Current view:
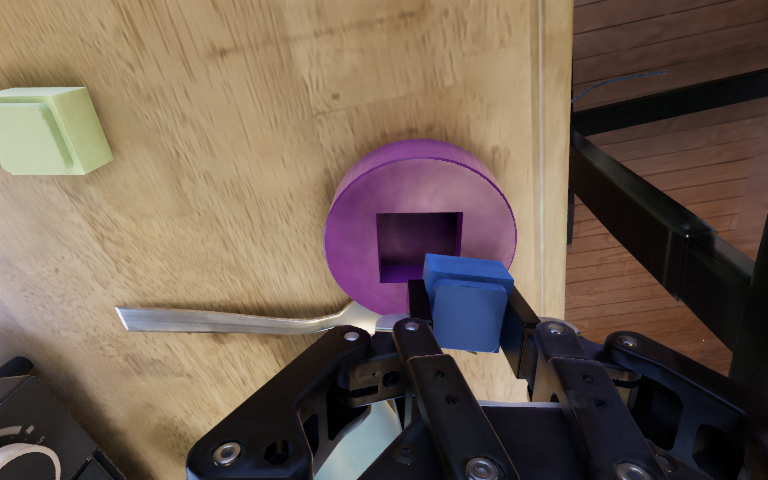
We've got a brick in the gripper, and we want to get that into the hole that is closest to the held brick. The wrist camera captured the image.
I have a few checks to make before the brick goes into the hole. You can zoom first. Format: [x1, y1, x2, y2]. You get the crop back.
[330, 190, 560, 420]
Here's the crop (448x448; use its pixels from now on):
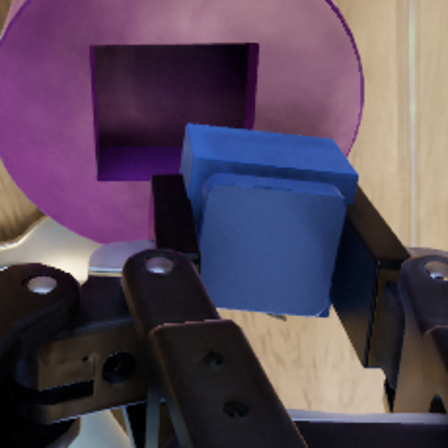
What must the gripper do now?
Swing the brick's back end 3° to the left and 12° away from the viewer, pivoting on its leading end. Turn it 8° anticlockwise, as seen from its back end. Move the brick 13.7 mm to the left and 17.0 mm toward the viewer. Then slide it straight in.
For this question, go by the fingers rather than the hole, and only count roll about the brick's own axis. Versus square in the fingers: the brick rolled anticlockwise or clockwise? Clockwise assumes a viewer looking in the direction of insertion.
clockwise
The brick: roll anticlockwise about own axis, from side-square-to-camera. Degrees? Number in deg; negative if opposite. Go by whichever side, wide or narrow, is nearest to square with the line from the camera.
-27
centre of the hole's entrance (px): (173, 116)
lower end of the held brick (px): (248, 198)
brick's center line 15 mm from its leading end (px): (260, 230)
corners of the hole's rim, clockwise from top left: (89, 45), (259, 41), (250, 180), (96, 182)
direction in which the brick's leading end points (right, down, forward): [0.02, -0.31, 0.95]
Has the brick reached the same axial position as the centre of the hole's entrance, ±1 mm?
no
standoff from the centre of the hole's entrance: 11.1 mm
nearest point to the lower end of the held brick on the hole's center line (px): (176, 144)
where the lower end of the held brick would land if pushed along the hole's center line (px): (242, 168)
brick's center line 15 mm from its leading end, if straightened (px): (258, 244)
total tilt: 13°
